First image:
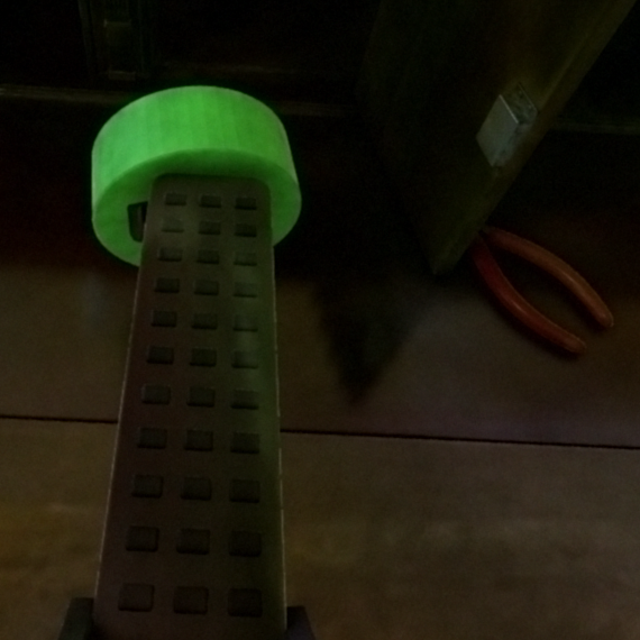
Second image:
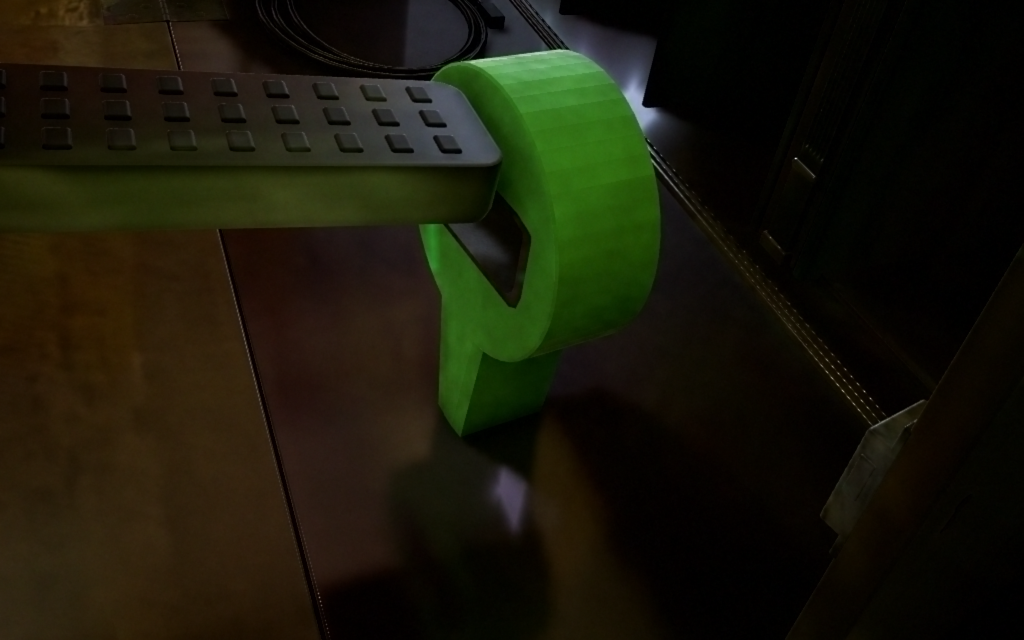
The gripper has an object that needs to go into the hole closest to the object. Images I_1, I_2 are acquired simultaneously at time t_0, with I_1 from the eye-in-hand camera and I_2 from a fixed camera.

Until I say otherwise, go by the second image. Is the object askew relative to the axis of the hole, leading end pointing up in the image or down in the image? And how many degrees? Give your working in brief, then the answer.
Leading end at (476, 150)
50 mm back along its center line: (297, 148)
If it were straight, that would be at (304, 180)
The difference has a component of 33.4 px up in the image
At about 3.97 px/mm, that's 33.4 / 3.97 = 8.4 mm
Its tail end leans asin(8.4 / 50) = 10° that way, so its leading end points down in the image
=> down, 10°
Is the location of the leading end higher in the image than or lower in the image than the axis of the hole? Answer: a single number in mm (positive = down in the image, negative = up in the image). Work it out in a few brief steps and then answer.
Leading end at (476, 150), hole at (475, 216)
Gap along the axis ≈ 4.7 mm
Pushed straight in, it lands at (491, 147)
Its miss has a component of 64.7 px up in the image
Scale that way ≈ 3.47 px/mm
Offset = 64.7 / 3.47 = 18.6 mm
=> -18.6
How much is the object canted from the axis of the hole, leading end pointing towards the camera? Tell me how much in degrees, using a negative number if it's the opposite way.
4
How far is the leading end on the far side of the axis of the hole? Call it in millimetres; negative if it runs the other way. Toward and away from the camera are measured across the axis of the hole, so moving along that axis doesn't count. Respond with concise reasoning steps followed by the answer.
The second image: leading end at (476, 150), hole at (475, 216)
The first image: leading end at (210, 190), hole at (198, 219)
Let g be the gap along the axis, d the offset away from the second image's camera, and s the offset downward in the second image
s ≈ -18.6 mm
In the second image it looks -4.2 mm out along the axis: 0.9 g + 0.44 d + 0.02 s = -4.2
In the first image it looks 6.2 mm across the axis (right is positive): -0.85 d + 0.52 s = 6.2
Solving: g = 4.9 mm, d = -18.7 mm
=> -18.7
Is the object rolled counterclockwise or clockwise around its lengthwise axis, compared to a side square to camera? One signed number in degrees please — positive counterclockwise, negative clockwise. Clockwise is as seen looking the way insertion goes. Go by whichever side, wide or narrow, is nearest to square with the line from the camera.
-31
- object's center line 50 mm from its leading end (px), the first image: (205, 293)
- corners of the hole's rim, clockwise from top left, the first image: (137, 204), (260, 196), (254, 232), (140, 240)
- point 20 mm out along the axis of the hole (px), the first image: (203, 258)
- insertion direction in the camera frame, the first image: [-0.12, -0.82, 0.57]
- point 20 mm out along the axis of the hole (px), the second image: (415, 229)
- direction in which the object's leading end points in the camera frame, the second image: [0.91, -0.06, 0.41]
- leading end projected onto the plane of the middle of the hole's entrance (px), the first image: (209, 180)
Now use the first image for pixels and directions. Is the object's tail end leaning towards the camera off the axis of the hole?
yes
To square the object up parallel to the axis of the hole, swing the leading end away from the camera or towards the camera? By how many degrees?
towards, 7°
